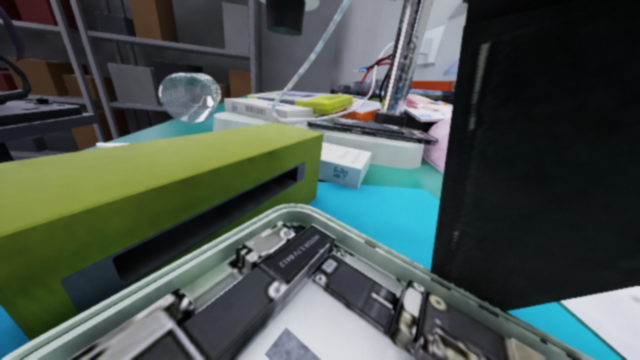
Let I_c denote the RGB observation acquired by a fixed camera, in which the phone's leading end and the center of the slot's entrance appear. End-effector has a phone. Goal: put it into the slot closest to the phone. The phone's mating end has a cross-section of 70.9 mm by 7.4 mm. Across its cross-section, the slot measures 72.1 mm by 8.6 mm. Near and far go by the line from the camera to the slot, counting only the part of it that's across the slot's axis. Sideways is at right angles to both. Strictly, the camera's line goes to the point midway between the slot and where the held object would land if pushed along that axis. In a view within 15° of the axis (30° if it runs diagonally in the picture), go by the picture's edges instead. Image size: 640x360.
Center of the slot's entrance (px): (243, 203)
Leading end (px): (200, 257)
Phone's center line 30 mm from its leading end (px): (294, 346)
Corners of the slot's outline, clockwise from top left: (111, 258), (298, 166), (297, 181), (123, 286)
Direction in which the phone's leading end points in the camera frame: [-0.82, -0.39, 0.42]
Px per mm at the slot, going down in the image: 2.8
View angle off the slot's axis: 51°
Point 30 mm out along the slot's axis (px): (315, 235)
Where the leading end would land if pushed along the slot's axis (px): (172, 240)
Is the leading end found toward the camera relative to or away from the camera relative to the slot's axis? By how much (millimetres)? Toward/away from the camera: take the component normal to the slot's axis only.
Toward, 16.0 mm
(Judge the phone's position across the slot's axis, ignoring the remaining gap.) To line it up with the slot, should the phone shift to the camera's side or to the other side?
the other side
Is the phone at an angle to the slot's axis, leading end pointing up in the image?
Yes
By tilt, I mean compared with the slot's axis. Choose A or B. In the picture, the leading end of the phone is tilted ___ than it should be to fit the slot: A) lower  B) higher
B
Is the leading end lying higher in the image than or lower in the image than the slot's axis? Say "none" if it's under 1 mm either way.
Lower
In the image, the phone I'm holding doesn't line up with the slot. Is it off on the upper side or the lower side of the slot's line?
lower
